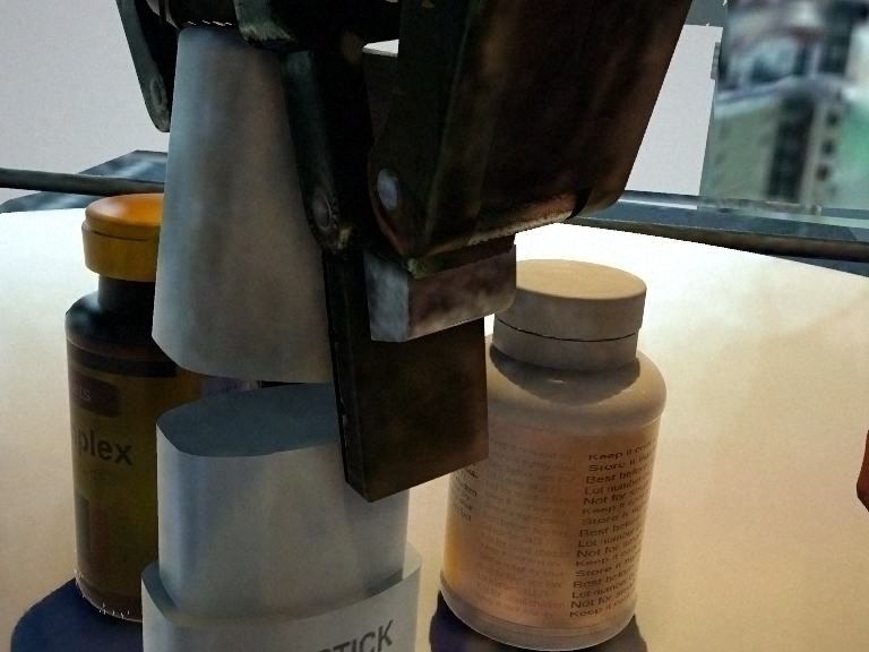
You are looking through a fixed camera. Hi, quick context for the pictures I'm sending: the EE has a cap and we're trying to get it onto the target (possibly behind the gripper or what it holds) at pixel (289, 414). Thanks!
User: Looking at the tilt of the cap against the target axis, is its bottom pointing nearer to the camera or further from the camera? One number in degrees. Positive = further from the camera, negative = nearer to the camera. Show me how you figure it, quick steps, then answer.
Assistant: If it were straight, the cap would be seen about 71° from end-on
It's seen about 72° from end-on
Its back end leans 72 - 71 = 1° further from the camera, so its bottom points nearer to the camera
=> -1
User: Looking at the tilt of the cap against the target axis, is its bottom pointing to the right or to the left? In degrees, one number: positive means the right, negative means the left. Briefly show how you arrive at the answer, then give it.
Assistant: Bottom at (307, 347)
10 mm back along its center line: (315, 285)
If it were straight, that would be at (309, 284)
The difference has a component of 6.3 px to the right
At about 6.68 px/mm, that's 6.3 / 6.68 = 0.9 mm
Its back end leans asin(0.9 / 10) = 5° that way, so its bottom points to the left
=> -5
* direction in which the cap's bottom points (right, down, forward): [-0.16, 0.95, 0.27]
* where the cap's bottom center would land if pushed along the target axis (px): (305, 416)
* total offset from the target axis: 2.5 mm
